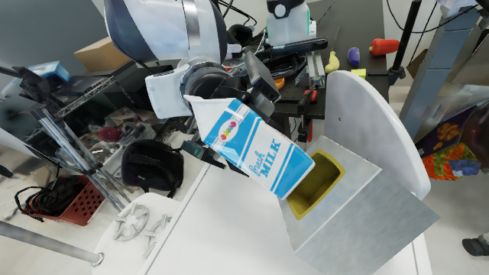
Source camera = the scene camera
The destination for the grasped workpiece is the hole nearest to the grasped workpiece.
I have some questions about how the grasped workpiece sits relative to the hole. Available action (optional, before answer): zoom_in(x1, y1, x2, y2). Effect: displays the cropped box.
zoom_in(140, 5, 410, 275)
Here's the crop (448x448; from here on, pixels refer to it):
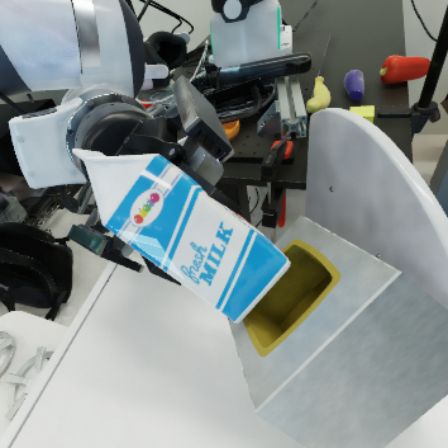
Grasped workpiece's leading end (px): (255, 279)
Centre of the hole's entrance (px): (280, 290)
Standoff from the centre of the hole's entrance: 2.4 mm
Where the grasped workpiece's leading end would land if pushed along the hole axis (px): (259, 282)
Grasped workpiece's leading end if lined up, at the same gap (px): (276, 287)
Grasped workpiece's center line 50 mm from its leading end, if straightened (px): (178, 222)
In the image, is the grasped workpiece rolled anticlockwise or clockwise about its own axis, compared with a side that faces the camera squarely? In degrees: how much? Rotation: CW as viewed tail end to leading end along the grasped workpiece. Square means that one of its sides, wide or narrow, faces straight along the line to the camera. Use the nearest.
Clockwise, 10°
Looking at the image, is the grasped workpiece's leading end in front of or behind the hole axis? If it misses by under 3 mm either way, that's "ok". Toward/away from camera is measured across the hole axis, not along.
Behind
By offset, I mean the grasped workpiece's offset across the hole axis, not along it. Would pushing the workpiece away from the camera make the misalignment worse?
Yes
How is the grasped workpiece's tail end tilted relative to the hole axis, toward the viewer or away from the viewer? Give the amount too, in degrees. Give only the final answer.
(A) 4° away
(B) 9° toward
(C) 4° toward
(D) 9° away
A
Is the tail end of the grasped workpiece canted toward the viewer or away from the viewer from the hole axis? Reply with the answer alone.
Away
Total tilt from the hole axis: 4°
